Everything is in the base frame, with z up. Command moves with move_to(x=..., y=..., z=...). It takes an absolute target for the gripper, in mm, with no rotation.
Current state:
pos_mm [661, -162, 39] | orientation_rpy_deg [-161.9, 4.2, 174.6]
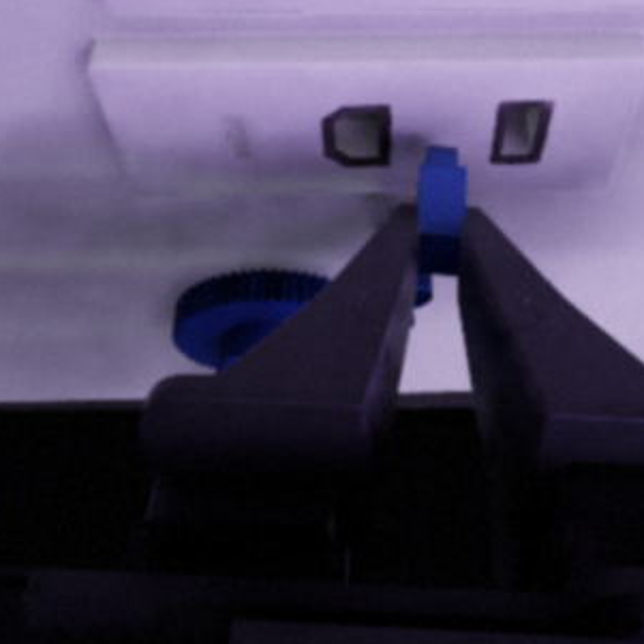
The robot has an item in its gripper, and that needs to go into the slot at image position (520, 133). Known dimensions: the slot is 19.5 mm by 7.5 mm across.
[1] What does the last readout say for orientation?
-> [-161.9, 4.2, 174.6]

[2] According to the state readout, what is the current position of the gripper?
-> [661, -162, 39]

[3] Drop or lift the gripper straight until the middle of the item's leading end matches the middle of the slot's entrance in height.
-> move_to(x=661, y=-162, z=28)

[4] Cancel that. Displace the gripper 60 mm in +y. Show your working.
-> Now at [661, -162, 39]
Move by [0, 60, 0]
x: 661 + 0 = 661
y: -162 + 60 = -102
z: 39 + 0 = 39
Answer: move_to(x=661, y=-102, z=39)
